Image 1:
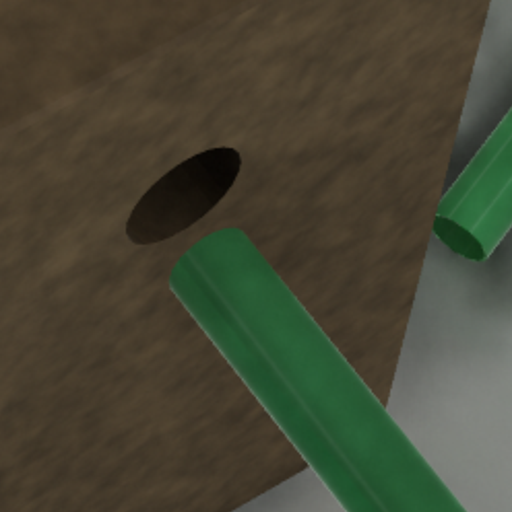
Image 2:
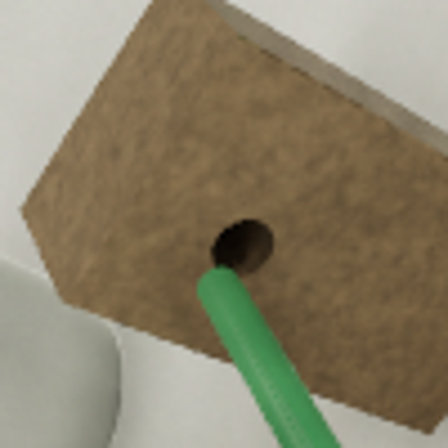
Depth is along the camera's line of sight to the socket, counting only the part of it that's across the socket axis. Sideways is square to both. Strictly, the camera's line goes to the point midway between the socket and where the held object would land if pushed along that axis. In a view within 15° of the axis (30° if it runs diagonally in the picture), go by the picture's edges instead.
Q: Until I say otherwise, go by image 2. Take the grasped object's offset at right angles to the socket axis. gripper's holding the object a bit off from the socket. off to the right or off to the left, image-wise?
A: to the left
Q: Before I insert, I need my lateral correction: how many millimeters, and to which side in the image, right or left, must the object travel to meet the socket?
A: 7 mm, right
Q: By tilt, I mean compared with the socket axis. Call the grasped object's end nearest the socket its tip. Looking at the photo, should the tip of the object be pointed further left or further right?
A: It should be pointed further left.
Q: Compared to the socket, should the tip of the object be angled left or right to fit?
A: Left.
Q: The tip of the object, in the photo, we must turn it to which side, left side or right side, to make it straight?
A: left
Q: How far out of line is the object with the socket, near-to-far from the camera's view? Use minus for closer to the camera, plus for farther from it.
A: -4 mm
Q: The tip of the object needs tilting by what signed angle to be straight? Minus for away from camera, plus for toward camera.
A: +2°
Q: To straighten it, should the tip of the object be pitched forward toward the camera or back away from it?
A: The tip should be pitched forward toward the camera.
